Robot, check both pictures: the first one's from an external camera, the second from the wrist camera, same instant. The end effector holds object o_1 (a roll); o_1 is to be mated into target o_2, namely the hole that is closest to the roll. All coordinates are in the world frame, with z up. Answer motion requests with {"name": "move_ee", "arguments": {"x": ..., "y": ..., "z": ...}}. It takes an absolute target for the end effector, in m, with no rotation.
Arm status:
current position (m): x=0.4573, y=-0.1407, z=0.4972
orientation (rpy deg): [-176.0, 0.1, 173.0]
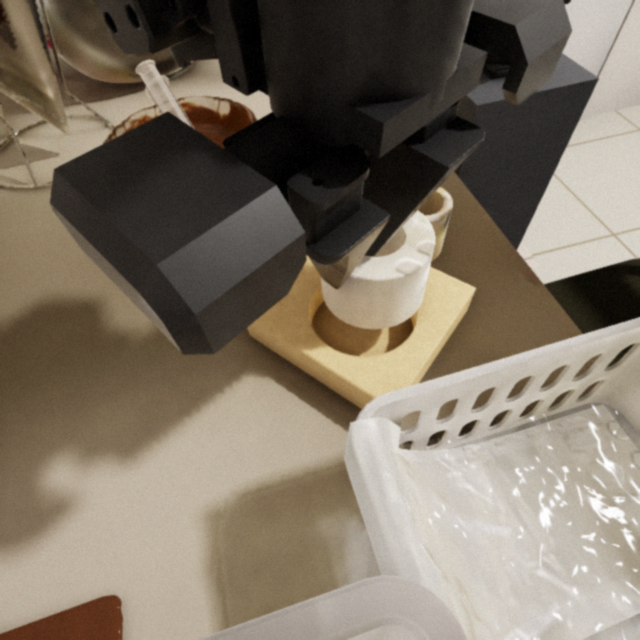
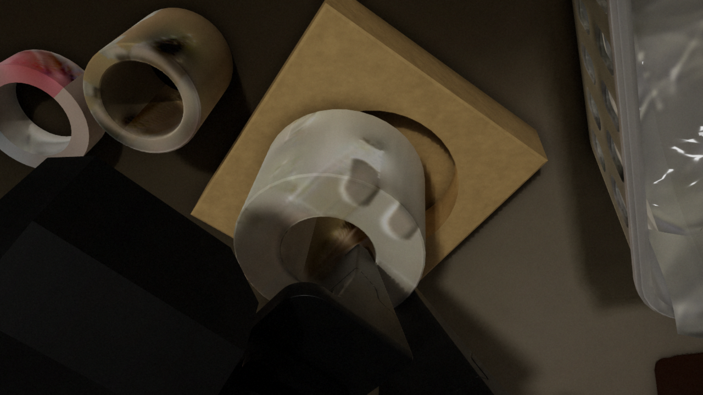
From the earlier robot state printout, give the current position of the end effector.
x=0.4573, y=-0.1407, z=0.4972
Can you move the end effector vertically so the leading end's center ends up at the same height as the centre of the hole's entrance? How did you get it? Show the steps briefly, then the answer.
Now at x=0.4573, y=-0.1407, z=0.4972
Move by x=0.0000, y=0.0000, z=-0.0071
x: 0.4573 + 0.0000 = 0.4573
y: -0.1407 + 0.0000 = -0.1407
z: 0.4972 - 0.0071 = 0.4901
Answer: {"name": "move_ee", "arguments": {"x": 0.4573, "y": -0.1407, "z": 0.4901}}
